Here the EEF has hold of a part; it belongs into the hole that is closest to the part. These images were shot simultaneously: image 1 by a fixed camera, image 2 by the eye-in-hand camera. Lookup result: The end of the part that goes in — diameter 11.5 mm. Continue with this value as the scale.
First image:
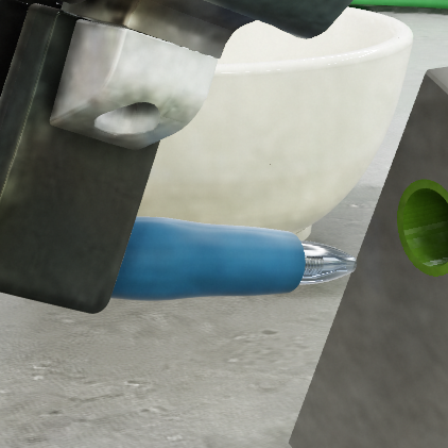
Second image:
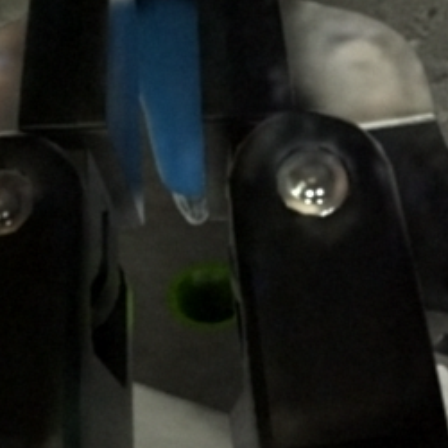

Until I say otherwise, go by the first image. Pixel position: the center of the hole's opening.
(429, 227)

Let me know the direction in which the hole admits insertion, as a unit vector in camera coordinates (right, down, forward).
[0.73, -0.15, 0.67]

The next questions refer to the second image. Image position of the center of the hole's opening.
(211, 295)

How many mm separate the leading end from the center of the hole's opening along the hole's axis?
17.7 mm

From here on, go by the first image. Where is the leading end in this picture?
(350, 263)

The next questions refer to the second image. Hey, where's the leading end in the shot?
(197, 218)

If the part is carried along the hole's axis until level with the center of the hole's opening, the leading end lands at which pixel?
(206, 284)

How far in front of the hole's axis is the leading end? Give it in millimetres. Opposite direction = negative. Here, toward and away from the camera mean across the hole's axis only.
-2.6

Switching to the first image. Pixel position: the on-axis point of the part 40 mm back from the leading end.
(141, 258)

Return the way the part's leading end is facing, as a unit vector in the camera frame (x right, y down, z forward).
[0.72, 0.05, 0.70]

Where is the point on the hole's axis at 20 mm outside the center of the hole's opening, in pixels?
(336, 248)

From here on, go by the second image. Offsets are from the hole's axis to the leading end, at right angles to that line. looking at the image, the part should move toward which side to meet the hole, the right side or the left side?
the right side

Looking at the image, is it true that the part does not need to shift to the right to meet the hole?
No

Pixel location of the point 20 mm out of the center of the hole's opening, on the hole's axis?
(201, 219)

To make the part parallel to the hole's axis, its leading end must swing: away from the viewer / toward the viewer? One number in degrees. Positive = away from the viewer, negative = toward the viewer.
-11

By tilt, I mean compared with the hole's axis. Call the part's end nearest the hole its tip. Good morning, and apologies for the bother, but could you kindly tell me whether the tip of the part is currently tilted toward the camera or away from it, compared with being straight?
Away

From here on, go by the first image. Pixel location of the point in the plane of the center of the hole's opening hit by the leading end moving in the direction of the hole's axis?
(432, 243)
